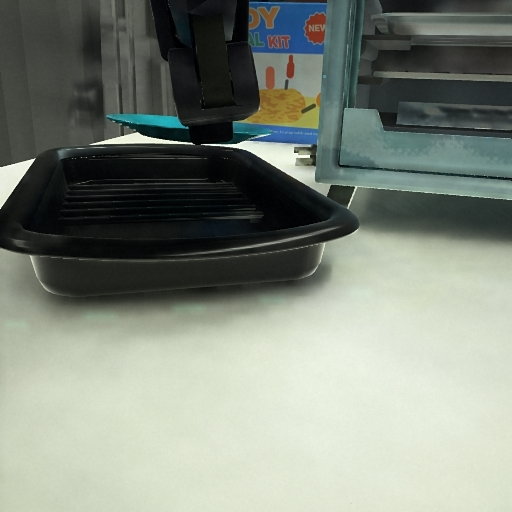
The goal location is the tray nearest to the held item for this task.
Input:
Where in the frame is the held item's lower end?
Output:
[190, 137]

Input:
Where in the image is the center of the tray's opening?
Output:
[165, 175]

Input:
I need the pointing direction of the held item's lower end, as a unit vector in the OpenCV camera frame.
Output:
[-0.10, 0.95, 0.30]

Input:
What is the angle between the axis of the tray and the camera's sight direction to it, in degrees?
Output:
79°

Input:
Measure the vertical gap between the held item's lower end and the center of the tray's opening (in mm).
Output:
18.5 mm

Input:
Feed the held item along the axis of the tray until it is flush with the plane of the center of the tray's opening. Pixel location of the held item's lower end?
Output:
[191, 168]

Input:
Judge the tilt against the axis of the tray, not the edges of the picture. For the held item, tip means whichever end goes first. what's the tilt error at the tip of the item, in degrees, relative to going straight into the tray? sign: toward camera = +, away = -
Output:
+2°

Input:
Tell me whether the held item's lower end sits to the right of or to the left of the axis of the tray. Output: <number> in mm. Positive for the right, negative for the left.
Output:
14.9

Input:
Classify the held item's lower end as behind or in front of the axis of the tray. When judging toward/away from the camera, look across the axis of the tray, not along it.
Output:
Behind
